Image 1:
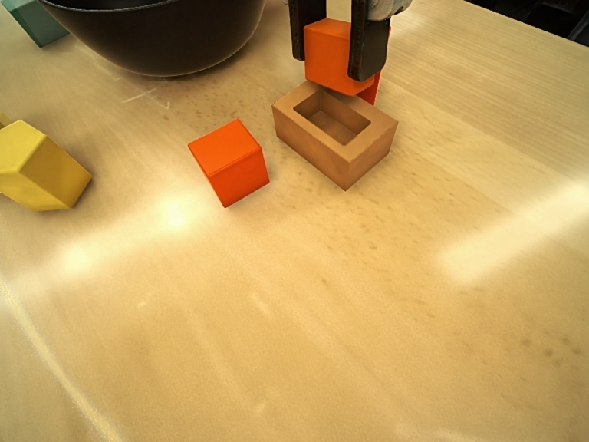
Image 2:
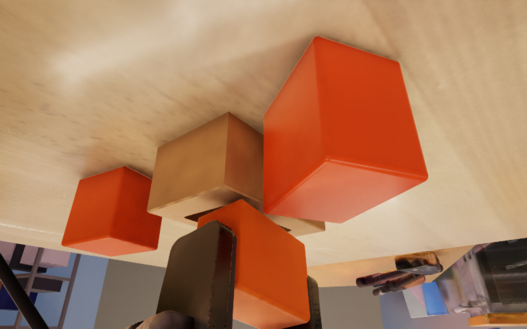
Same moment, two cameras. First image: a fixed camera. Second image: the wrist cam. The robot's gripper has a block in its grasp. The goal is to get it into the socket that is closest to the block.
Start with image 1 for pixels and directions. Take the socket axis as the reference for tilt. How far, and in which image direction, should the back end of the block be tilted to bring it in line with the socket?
3.1° to the right
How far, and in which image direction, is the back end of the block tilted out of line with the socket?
3.1° to the left
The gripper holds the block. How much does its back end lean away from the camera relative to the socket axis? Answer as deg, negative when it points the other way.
14.6
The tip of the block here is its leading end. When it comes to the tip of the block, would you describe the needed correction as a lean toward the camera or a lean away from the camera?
Away
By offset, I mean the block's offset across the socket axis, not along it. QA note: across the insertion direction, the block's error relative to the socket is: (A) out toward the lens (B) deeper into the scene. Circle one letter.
B
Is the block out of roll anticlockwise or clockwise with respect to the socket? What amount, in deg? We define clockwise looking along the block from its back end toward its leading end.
0.3° clockwise
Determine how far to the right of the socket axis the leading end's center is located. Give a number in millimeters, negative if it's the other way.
3.0
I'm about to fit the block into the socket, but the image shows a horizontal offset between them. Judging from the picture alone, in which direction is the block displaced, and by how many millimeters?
Right, 3.0 mm.
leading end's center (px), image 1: (338,82)
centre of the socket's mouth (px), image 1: (331,115)
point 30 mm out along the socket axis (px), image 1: (333,68)
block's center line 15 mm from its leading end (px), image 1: (338,54)
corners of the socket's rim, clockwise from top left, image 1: (291,108), (320,88), (373,122), (343,146)
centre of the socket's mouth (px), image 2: (241,224)
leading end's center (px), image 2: (254,231)
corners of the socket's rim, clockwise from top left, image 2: (182,217), (226,204), (293,230), (251,239)
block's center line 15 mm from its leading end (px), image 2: (253,272)
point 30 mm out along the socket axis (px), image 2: (238,303)
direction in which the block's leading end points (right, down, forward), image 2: [0.01, -0.74, 0.67]
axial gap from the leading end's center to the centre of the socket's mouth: 7.6 mm
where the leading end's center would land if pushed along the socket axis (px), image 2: (255,210)
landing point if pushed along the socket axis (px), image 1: (337,93)
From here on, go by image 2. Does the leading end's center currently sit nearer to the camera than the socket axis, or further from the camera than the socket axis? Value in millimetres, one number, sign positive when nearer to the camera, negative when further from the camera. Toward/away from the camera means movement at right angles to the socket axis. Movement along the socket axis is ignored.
17.8
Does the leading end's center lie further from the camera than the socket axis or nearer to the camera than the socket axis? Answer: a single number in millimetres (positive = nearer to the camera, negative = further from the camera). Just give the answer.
17.8
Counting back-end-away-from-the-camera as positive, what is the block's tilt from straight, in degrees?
-14.9 degrees
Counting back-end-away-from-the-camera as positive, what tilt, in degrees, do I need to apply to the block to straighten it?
14.9 degrees
